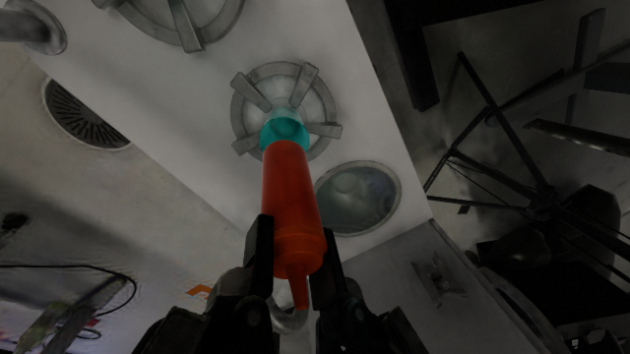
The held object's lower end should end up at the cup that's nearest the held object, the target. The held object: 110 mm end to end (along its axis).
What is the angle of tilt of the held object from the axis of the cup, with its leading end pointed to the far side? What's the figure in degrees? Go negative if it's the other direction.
-11.5
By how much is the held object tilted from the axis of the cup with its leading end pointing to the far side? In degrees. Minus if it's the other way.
-11.5
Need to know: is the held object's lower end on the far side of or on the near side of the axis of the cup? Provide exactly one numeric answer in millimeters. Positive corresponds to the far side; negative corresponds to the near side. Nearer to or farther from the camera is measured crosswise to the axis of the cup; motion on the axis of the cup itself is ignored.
0
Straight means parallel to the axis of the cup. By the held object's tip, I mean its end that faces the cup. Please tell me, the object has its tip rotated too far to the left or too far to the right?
Too far to the left.
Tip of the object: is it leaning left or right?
Left.
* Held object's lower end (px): [284, 157]
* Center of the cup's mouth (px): [284, 141]
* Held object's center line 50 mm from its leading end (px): [285, 204]
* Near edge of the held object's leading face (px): [285, 138]
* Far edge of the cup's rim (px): [283, 162]
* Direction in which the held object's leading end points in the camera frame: [-0.11, -0.68, 0.73]
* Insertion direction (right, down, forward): [-0.11, -0.52, 0.85]
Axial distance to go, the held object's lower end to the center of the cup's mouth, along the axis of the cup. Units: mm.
Can't tell exactly from this far: roughly 28 to 49 mm. A closer look would help.
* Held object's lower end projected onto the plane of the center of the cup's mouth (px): [285, 141]
